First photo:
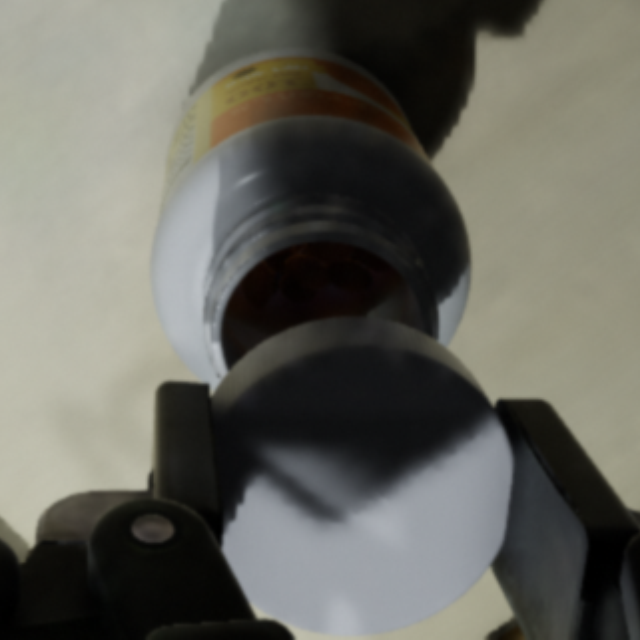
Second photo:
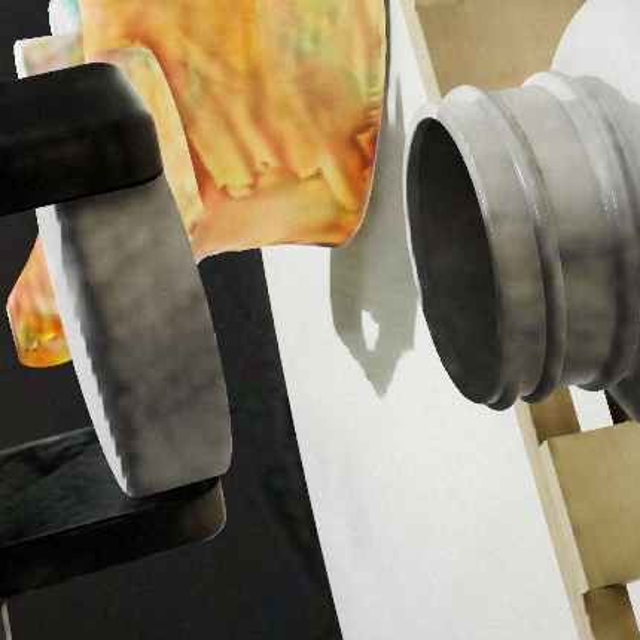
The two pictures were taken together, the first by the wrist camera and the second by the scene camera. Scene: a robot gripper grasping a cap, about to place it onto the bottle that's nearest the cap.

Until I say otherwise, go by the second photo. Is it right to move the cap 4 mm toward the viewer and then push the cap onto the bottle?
Not yet. Swing the cap's tail end 3.9 degrees toward the top of the picture, pivoting on its leading end. Then make that move, and guide it straight on.
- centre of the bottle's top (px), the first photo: [321, 336]
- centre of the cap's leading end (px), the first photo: [345, 458]
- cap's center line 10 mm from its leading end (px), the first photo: [357, 493]
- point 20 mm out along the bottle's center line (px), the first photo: [332, 393]
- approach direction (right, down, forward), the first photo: [0.03, -0.31, 0.95]
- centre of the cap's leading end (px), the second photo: [175, 300]
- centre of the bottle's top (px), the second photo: [448, 255]
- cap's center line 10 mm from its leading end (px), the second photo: [88, 323]
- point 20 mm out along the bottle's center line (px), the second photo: [279, 287]
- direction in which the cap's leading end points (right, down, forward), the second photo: [0.93, -0.27, 0.26]
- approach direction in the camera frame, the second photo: [0.95, -0.20, 0.23]
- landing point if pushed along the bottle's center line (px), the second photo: [437, 251]
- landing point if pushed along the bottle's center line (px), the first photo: [326, 360]
